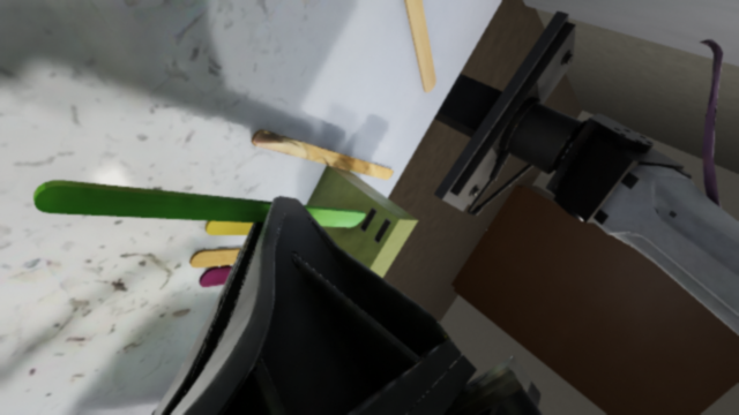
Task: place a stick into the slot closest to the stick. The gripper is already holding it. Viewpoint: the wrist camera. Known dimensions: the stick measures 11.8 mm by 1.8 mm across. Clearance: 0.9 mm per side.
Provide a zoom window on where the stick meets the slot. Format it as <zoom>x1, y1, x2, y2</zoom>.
<zoom>310, 160, 430, 280</zoom>
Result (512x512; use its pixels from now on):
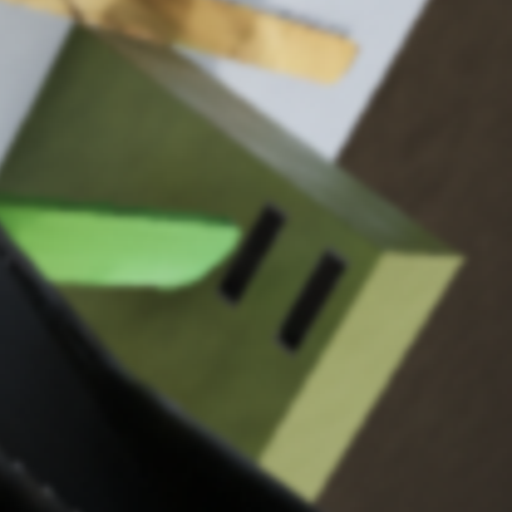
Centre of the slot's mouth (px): [251, 254]
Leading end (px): [218, 253]
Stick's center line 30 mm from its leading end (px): [76, 242]
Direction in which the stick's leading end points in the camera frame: [0.51, 0.07, 0.86]
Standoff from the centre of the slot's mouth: 6.8 mm
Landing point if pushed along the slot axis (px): [246, 254]
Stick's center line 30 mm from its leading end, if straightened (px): [71, 246]
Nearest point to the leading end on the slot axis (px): [223, 253]
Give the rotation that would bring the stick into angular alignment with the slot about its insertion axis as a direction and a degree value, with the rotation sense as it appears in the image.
anticlockwise 16 deg
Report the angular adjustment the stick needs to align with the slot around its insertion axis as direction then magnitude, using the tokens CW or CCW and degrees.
CCW 16
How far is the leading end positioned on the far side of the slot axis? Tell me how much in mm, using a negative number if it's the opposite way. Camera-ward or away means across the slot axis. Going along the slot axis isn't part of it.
0.7
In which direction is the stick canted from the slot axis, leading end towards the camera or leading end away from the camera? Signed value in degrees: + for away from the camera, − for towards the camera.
1
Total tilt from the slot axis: 2°
